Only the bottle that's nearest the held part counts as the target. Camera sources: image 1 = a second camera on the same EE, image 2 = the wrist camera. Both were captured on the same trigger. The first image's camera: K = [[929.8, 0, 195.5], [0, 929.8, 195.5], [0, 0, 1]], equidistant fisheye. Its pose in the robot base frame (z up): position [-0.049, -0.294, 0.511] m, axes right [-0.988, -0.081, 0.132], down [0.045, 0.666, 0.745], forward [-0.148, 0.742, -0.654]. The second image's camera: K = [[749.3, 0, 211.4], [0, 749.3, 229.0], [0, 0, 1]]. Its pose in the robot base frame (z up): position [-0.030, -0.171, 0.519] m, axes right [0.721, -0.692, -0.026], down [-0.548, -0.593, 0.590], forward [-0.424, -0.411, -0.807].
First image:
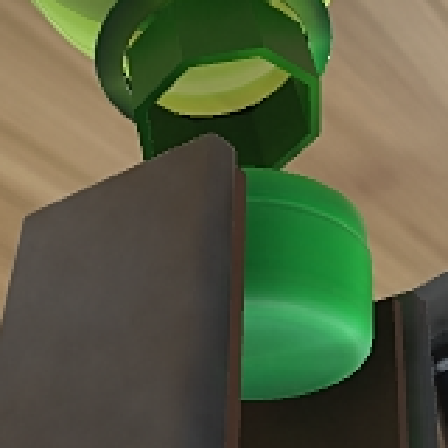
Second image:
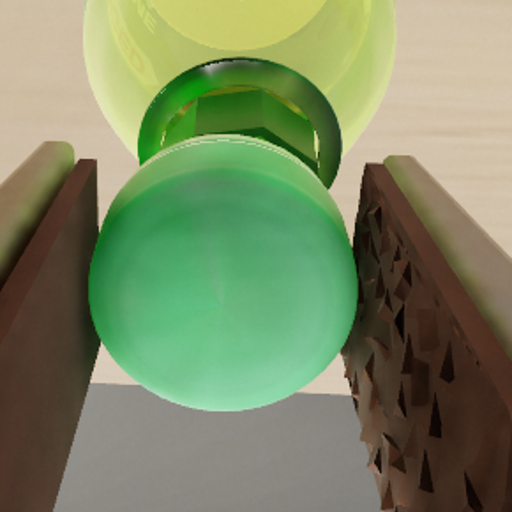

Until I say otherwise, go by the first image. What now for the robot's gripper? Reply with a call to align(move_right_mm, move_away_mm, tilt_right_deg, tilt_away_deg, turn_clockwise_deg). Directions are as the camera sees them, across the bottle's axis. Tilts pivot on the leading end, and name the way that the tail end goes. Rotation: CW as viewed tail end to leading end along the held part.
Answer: align(1.7, -3.6, 11, -7, 0)
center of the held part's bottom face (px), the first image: (240, 237)
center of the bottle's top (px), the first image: (230, 123)
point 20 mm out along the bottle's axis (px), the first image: (258, 249)
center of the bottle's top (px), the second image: (240, 201)
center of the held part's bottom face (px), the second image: (223, 246)
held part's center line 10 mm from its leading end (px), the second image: (222, 283)
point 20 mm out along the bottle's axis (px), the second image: (240, 292)
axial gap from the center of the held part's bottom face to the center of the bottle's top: 15.1 mm
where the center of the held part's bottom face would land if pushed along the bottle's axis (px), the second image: (225, 181)
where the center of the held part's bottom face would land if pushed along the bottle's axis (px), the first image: (221, 145)

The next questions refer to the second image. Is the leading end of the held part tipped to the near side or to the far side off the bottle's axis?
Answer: far side

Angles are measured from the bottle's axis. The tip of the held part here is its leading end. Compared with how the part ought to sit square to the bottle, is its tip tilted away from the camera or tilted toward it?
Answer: Away from the camera
